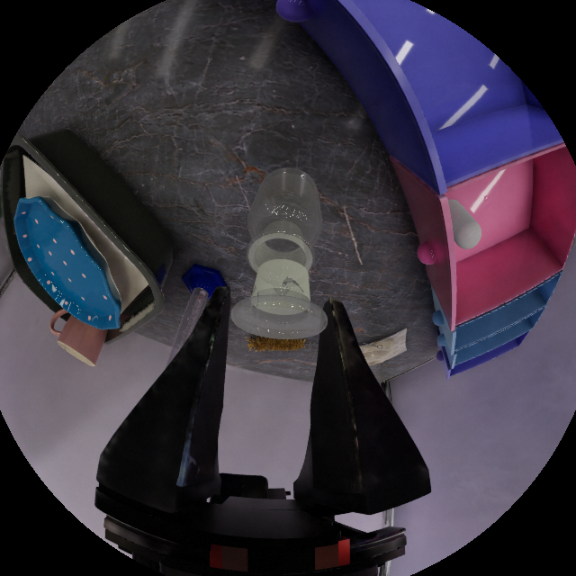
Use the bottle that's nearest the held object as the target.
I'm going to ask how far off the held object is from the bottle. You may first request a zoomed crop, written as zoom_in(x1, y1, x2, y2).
zoom_in(220, 190, 390, 360)
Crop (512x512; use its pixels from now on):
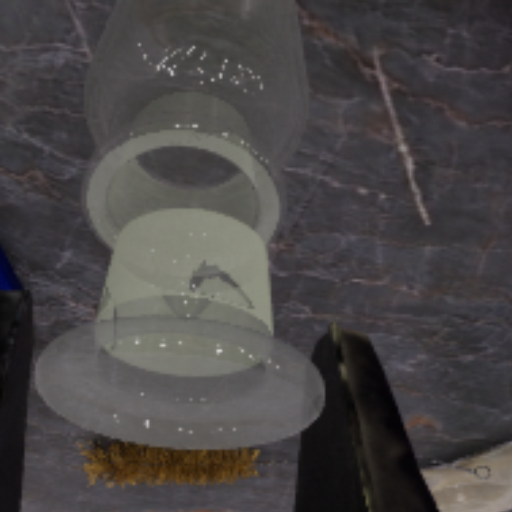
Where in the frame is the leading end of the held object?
[191, 254]
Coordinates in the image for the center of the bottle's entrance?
[182, 210]
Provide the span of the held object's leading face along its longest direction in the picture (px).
154 px
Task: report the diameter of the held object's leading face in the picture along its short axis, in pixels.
85 px
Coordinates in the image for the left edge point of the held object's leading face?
[114, 247]
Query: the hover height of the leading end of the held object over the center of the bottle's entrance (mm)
12.9 mm
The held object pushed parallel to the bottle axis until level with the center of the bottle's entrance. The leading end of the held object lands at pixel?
[196, 198]
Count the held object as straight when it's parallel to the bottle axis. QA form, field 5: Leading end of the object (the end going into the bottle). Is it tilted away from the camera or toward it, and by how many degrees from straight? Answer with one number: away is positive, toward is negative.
-11°
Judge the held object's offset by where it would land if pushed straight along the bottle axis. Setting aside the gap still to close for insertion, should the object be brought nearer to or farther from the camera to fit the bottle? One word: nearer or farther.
farther
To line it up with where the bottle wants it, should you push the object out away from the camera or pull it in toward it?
Push out
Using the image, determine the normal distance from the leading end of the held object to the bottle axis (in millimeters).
3.6 mm
